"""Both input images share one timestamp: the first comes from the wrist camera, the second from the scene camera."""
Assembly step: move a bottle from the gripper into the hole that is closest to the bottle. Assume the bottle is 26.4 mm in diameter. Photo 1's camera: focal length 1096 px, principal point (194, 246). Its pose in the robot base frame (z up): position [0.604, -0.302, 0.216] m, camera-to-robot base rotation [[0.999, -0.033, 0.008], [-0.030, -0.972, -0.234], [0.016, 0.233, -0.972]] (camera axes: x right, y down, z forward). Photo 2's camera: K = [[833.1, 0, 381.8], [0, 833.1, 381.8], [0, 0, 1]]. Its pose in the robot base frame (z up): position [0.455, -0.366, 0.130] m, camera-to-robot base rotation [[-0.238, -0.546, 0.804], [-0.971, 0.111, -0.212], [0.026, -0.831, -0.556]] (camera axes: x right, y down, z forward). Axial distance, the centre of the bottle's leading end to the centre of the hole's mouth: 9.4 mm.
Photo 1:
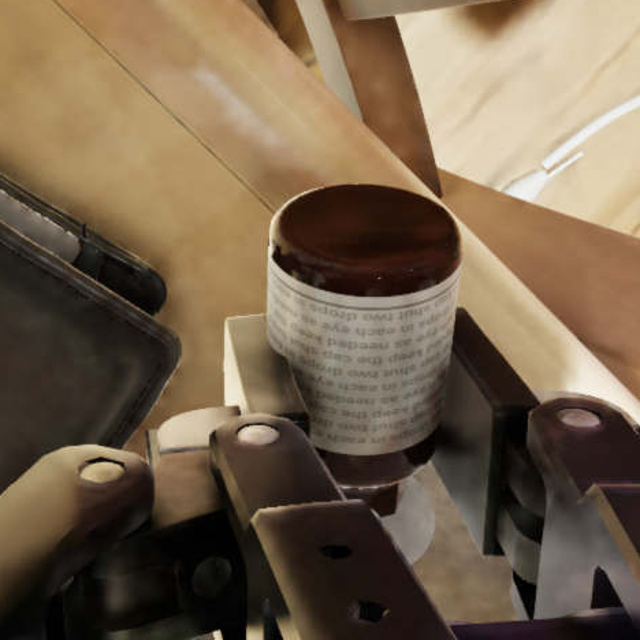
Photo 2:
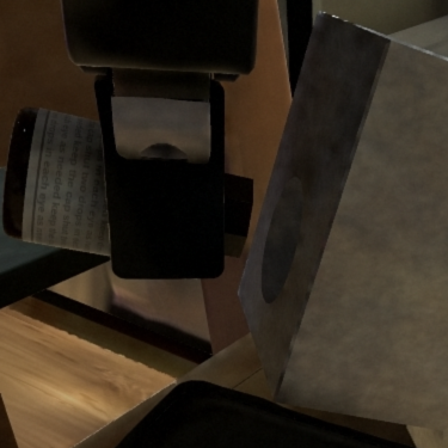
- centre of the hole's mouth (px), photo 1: (346, 511)
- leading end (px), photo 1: (348, 484)
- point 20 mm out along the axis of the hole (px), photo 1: (352, 419)
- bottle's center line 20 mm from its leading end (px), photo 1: (355, 381)
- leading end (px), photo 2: (244, 218)
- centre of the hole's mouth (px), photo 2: (280, 240)
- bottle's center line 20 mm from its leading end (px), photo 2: (150, 199)
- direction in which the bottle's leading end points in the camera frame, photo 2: [0.93, 0.13, 0.35]
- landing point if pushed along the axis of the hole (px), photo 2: (285, 228)
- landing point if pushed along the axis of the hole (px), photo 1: (345, 526)
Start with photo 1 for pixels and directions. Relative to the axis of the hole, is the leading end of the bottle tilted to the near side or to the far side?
near side
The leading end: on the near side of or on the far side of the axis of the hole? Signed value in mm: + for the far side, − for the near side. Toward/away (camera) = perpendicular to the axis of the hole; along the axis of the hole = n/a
-3.3
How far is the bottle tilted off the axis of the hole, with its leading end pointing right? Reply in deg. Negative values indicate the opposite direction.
0
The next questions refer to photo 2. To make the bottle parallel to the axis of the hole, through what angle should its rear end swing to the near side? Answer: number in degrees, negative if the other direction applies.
1
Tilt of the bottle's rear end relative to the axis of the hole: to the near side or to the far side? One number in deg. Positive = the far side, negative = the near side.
1
